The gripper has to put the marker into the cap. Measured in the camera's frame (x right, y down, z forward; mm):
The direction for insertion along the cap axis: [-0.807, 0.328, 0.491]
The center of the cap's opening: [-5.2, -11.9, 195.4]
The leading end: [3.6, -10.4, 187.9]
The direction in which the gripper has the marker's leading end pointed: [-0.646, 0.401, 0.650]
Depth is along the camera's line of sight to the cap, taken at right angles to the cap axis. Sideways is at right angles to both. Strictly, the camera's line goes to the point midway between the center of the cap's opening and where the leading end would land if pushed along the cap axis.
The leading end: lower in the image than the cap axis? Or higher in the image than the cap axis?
lower
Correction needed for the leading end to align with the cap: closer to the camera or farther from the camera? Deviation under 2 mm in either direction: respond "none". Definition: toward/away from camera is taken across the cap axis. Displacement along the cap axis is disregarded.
farther
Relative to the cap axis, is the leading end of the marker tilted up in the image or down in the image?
down
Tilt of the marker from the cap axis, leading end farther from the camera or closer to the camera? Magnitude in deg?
farther, 11°
